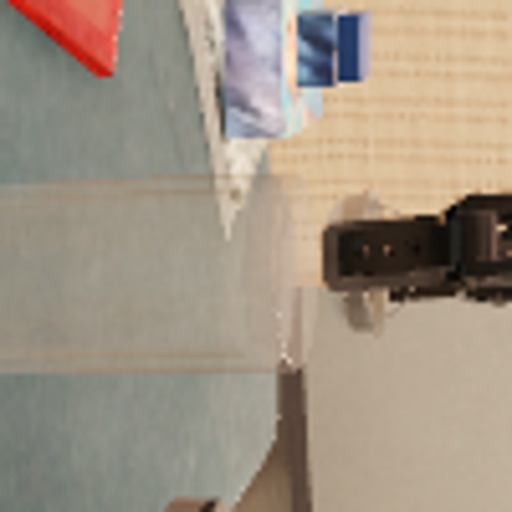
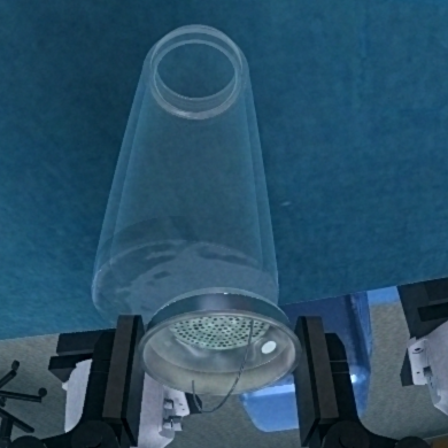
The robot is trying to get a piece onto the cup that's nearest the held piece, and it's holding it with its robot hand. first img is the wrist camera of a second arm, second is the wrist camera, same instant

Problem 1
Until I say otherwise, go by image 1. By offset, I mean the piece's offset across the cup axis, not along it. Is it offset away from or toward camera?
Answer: Away
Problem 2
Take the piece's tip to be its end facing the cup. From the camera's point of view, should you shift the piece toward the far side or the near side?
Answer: The near side
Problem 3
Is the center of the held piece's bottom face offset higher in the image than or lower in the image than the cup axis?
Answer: higher
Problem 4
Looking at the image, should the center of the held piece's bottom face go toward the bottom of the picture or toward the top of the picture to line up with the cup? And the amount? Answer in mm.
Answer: down, 2.5 mm
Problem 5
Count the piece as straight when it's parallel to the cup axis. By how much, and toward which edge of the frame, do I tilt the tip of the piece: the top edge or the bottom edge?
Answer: 3° toward the top edge
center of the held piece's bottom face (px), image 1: (332, 264)
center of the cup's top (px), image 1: (297, 271)
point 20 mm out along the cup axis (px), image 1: (356, 271)
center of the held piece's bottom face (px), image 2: (219, 321)
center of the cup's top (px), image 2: (184, 303)
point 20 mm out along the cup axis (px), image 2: (182, 354)
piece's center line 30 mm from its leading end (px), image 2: (219, 404)
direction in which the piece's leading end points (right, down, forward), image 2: [0.00, -0.75, 0.67]
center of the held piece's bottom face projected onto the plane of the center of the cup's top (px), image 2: (218, 297)
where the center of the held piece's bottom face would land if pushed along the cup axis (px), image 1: (305, 264)
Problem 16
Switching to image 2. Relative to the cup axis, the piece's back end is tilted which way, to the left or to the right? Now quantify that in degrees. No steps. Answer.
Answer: 0°
